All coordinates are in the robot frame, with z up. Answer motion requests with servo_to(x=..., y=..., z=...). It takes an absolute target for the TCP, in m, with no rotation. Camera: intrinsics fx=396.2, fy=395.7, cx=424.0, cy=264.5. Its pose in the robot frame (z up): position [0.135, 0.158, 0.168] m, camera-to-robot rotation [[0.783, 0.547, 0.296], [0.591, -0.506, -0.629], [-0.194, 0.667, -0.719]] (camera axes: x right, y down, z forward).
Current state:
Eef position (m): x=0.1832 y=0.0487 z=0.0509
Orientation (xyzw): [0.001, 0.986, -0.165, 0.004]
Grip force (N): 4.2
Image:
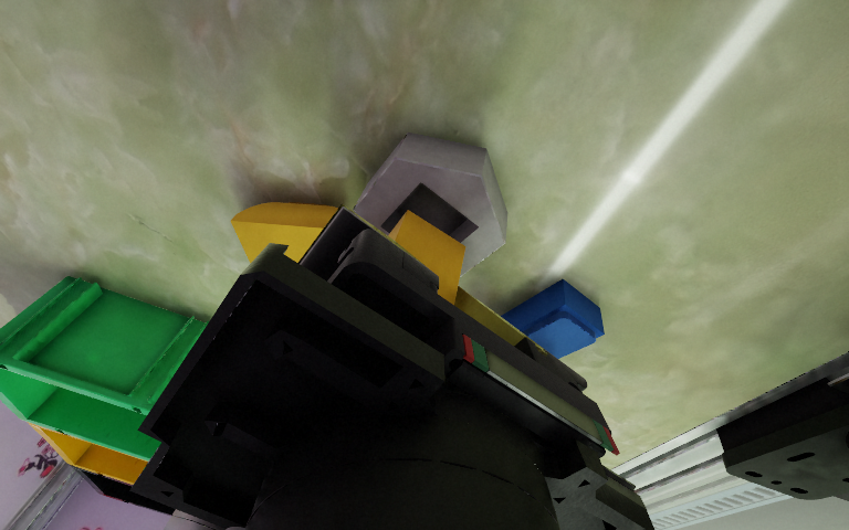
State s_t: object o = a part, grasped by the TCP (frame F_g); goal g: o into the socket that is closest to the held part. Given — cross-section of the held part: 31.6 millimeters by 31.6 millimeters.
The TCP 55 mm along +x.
servo_to(x=0.2382, y=0.0487, z=0.0509)

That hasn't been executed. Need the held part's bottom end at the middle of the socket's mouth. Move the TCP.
servo_to(x=0.1790, y=0.0600, z=0.0483)
